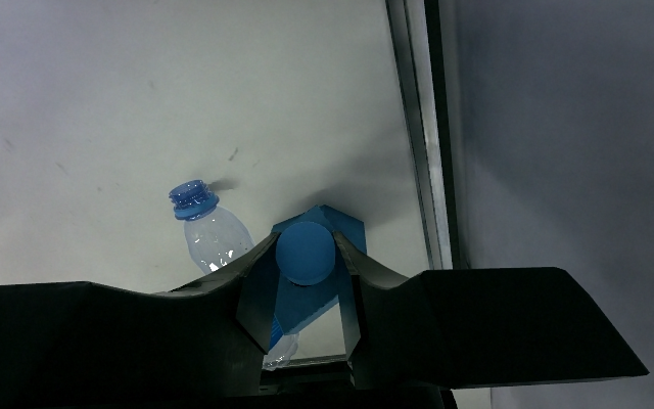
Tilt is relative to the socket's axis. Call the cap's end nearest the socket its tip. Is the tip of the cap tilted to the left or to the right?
The tip is tilted to the left.
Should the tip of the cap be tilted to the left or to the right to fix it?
The tip should be tilted to the right.
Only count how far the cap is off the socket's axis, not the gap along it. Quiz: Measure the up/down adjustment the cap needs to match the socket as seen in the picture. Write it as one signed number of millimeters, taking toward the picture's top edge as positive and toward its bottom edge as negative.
+4.2 mm
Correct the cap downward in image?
No
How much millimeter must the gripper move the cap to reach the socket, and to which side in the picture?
8.3 mm to the left
